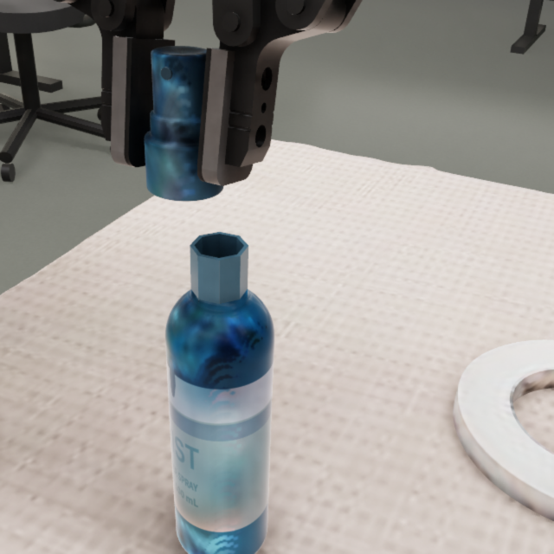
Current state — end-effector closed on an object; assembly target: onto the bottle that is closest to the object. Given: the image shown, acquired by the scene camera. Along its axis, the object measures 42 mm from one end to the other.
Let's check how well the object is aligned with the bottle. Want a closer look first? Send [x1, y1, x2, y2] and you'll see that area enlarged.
[70, 0, 400, 330]
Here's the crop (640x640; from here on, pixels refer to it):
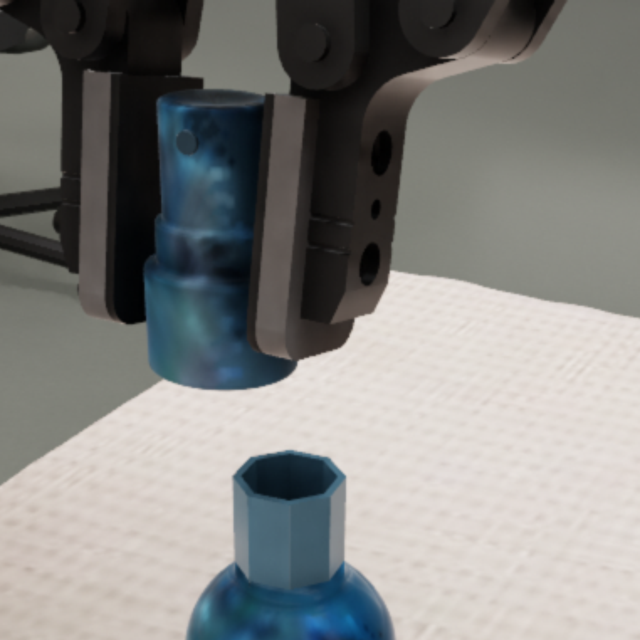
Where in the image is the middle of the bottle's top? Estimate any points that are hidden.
(289, 475)
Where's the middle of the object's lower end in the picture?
(223, 365)
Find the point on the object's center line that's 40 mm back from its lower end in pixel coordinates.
(219, 110)
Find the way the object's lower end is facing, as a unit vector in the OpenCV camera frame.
[-0.04, 0.89, 0.46]
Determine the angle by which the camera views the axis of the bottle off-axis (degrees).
62 degrees
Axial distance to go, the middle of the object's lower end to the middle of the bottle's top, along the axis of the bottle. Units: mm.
20.2 mm
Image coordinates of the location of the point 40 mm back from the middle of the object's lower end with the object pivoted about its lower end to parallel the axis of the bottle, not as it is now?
(215, 113)
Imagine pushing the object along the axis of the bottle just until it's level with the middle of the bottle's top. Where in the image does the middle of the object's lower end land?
(227, 476)
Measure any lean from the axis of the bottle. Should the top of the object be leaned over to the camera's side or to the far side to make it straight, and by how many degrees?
To the camera's side, 3 degrees.
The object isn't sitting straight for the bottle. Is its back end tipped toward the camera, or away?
Away
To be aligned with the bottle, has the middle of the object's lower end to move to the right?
yes
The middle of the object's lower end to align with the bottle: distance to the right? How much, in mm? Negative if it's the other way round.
10.4
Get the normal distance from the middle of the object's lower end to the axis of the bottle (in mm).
10.4 mm
